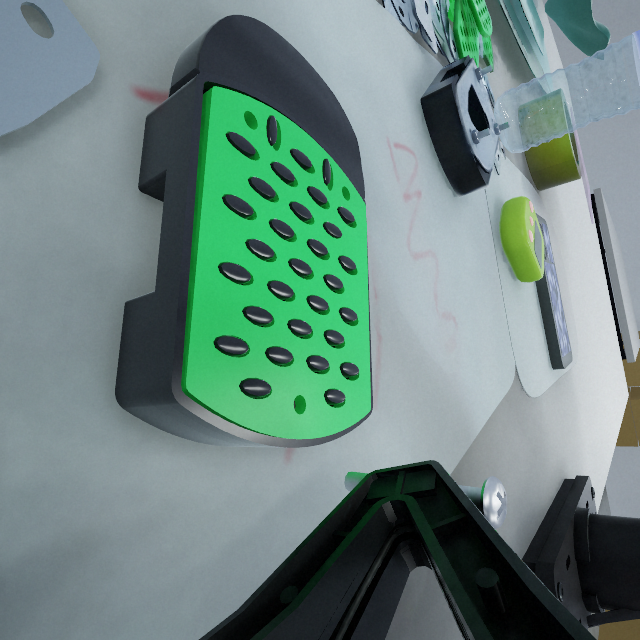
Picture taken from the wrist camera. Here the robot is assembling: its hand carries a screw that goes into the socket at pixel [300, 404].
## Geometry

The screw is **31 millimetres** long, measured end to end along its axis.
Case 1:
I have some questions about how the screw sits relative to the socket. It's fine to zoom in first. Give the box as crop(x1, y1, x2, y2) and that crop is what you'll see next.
crop(210, 350, 450, 590)
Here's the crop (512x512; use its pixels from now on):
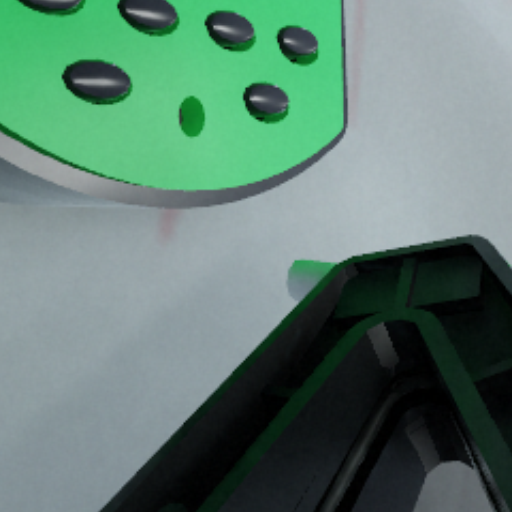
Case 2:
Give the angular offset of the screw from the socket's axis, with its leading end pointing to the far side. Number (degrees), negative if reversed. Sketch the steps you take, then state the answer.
If it were straight, the screw would be seen about 56° from end-on
It's seen about 51° from end-on
Its back end leans 56 - 51 = 5° to the near side, so its leading end points to the far side
Final answer: 5
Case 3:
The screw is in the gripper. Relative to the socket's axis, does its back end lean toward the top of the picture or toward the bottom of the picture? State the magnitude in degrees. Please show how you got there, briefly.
Leading end at (299, 280)
10 mm back along its center line: (386, 292)
If it were straight, that would be at (391, 286)
The difference has a component of 5.8 px toward the bottom of the picture
At about 11.91 px/mm, that's 5.8 / 11.91 = 0.5 mm
Its back end leans asin(0.5 / 10) = 3° that way, so its leading end points toward the top of the picture
Final answer: Down, 3 degrees
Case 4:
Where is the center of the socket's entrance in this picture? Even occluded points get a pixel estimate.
(192, 116)
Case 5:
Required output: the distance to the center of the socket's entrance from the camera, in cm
10.0 cm
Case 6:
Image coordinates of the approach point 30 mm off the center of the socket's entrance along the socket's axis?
(456, 100)
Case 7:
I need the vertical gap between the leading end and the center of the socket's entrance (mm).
11.3 mm
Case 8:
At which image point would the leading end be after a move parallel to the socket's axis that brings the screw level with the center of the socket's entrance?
(208, 273)
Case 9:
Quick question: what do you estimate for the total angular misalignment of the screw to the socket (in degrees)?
6 degrees
